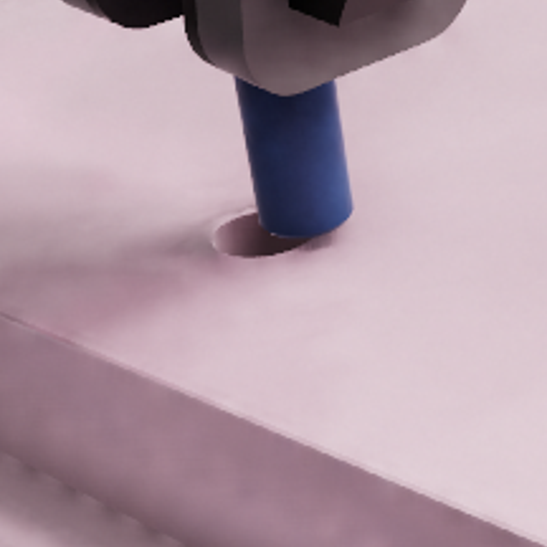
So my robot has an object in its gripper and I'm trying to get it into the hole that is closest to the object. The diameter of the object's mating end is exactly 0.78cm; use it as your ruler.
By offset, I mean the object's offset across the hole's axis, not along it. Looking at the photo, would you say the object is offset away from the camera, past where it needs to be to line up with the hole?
No

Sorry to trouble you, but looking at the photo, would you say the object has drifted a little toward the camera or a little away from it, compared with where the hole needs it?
toward

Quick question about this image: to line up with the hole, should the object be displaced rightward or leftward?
It should be displaced leftward.

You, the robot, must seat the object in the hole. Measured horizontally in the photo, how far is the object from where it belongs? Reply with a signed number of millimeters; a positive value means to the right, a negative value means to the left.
+3.6 mm

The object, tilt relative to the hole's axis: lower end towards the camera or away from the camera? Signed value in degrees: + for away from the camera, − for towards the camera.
1.7

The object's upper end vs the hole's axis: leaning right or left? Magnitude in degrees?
left, 1.7°

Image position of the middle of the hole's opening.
(263, 231)

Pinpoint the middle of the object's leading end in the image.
(307, 218)

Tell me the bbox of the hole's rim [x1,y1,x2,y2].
[213, 209, 314, 255]

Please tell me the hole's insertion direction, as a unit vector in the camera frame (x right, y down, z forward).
[0.13, 0.87, 0.48]

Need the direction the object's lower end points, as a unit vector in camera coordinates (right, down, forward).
[0.16, 0.85, 0.50]

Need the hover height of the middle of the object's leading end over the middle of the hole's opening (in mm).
1.2 mm

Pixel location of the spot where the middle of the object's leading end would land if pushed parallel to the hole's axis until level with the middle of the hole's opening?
(308, 231)
